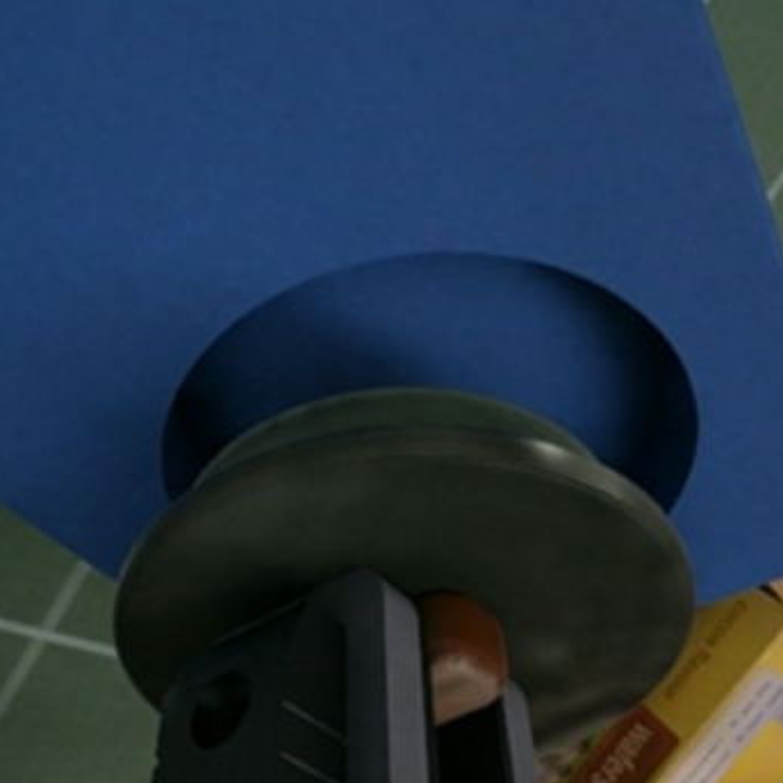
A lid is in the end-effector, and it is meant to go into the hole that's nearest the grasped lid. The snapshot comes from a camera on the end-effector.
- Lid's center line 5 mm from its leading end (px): x=401, y=587
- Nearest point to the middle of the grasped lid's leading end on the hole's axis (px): x=436, y=549
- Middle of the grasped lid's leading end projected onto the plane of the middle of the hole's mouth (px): x=395, y=485
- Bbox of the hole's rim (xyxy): [161, 251, 698, 630]
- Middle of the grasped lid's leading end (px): x=399, y=551
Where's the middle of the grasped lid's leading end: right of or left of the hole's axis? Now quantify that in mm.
4.2 mm left
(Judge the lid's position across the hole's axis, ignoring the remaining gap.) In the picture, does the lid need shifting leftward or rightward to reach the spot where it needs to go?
It needs shifting rightward.
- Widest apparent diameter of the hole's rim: 537 px
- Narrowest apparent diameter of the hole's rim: 374 px
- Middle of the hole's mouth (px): x=429, y=482
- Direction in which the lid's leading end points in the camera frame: [-0.04, -0.77, 0.64]
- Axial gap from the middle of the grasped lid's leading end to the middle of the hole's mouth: 10.3 mm
